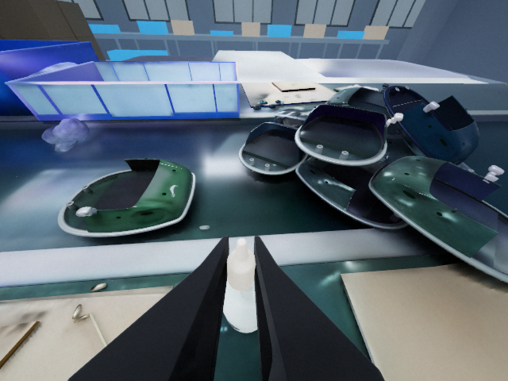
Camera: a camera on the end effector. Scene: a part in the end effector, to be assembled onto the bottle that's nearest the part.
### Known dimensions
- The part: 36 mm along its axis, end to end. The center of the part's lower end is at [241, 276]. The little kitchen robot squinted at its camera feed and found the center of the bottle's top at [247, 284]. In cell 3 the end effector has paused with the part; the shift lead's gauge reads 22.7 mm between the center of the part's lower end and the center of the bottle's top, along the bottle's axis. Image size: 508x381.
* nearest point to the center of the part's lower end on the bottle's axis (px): [247, 273]
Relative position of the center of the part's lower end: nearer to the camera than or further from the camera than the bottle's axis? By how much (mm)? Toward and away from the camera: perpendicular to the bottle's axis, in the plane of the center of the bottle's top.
1.0 mm nearer
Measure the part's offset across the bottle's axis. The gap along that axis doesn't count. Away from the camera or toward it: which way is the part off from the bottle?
toward
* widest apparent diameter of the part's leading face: 28 px
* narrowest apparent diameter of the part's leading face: 27 px
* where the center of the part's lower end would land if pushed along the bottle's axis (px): [242, 286]
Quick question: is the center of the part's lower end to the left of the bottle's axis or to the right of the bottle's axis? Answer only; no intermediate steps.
left
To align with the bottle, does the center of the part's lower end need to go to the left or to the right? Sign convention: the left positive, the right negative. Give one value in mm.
-3.8
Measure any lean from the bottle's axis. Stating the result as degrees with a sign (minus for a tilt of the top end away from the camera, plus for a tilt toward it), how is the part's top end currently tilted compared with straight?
-8°
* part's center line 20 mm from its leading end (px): [240, 258]
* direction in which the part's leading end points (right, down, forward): [-0.03, 0.80, 0.60]
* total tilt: 8°
